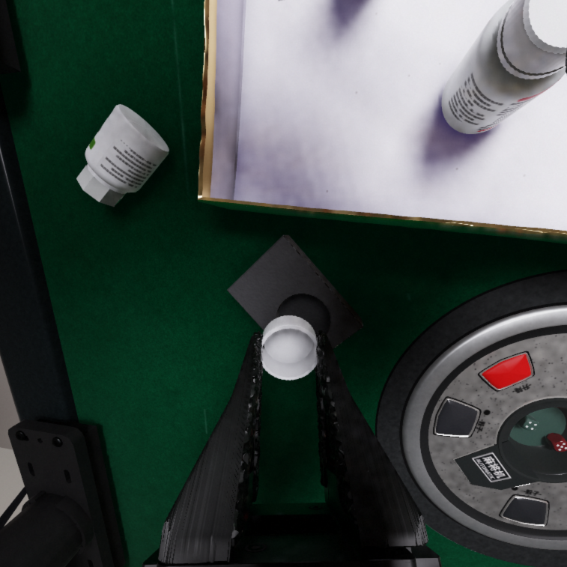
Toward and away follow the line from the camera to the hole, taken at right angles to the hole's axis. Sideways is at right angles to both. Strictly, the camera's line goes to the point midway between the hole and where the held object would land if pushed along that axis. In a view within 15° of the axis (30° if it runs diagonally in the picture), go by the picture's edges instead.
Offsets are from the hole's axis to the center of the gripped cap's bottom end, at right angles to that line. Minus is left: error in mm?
-2.8 mm

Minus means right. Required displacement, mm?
-2.8 mm

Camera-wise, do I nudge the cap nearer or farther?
nearer

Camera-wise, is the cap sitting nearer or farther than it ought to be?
farther

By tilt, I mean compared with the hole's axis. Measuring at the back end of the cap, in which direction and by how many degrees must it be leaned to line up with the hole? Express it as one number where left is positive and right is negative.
+11°

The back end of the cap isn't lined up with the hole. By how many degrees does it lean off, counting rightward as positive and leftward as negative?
+11°

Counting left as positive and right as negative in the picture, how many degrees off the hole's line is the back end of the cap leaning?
-11°
